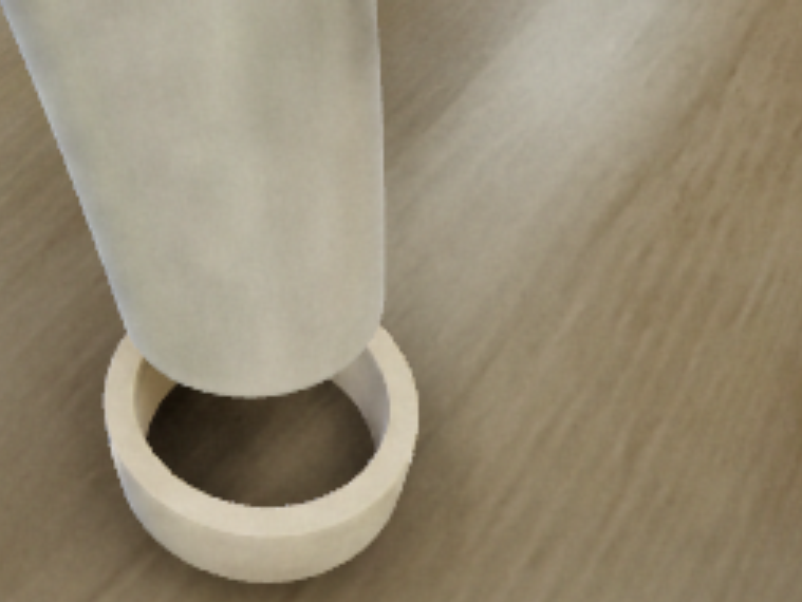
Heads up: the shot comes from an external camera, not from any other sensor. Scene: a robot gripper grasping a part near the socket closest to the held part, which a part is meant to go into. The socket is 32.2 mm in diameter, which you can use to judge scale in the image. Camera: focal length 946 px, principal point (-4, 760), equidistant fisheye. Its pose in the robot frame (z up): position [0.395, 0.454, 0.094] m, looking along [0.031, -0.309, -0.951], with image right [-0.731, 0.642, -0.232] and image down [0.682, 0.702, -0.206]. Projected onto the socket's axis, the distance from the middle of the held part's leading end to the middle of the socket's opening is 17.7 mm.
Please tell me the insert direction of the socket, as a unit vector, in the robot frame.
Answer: [0.00, 0.00, -1.00]
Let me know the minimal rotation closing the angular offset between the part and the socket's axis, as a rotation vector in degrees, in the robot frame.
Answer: [-5, -2, 0]
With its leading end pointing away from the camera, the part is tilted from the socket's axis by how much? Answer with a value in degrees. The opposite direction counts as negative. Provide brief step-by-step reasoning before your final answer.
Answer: If it were straight, the part would be seen about 40° from end-on
It's seen about 42° from end-on
Its back end leans 42 - 40 = 2° away from the camera, so its leading end points towards the camera
So: -2
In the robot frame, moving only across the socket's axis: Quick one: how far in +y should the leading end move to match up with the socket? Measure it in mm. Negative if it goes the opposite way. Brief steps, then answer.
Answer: Move right ≈ 1.2 mm, along [-0.66, 0.75, 0.00]
Move away from the camera ≈ -1.3 mm, along [-0.75, -0.66, 0.00]
y: 1.2 × 0.75 + -1.3 × -0.66 = 1.8 mm
So: 1.8
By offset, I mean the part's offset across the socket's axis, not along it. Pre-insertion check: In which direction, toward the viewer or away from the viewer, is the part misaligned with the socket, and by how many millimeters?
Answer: Away from the viewer, 1.3 mm
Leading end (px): (251, 296)
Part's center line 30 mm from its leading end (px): (213, 82)
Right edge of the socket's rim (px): (389, 401)
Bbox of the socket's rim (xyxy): [135, 296, 387, 505]
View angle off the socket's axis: 34°
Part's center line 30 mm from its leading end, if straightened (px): (244, 87)
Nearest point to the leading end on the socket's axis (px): (262, 305)
